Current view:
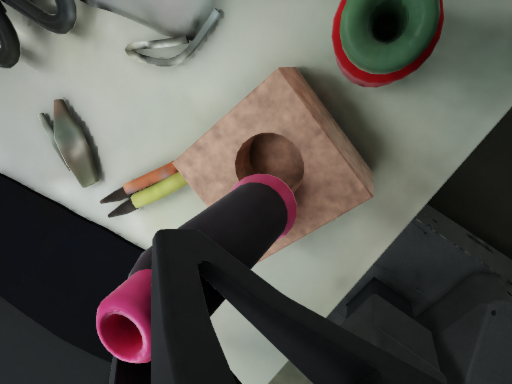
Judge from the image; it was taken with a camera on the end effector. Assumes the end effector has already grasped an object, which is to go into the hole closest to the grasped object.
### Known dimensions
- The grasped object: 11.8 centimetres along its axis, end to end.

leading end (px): (262, 207)
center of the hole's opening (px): (268, 168)
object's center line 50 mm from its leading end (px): (226, 240)
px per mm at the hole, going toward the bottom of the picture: 1.7
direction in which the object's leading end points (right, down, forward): [0.33, -0.24, 0.91]
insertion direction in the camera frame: [0.31, -0.34, 0.89]
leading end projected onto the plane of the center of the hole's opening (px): (268, 200)
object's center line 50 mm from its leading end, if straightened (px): (229, 251)
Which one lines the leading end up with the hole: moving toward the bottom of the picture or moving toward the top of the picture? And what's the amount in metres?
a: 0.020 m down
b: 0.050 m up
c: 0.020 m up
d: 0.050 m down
c
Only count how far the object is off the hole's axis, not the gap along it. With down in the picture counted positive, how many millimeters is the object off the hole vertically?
20 mm
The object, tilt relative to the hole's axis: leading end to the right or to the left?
right
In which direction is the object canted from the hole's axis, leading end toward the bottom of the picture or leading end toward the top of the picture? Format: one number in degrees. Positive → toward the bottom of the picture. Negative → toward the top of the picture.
6
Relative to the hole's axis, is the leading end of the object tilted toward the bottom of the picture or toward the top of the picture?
down
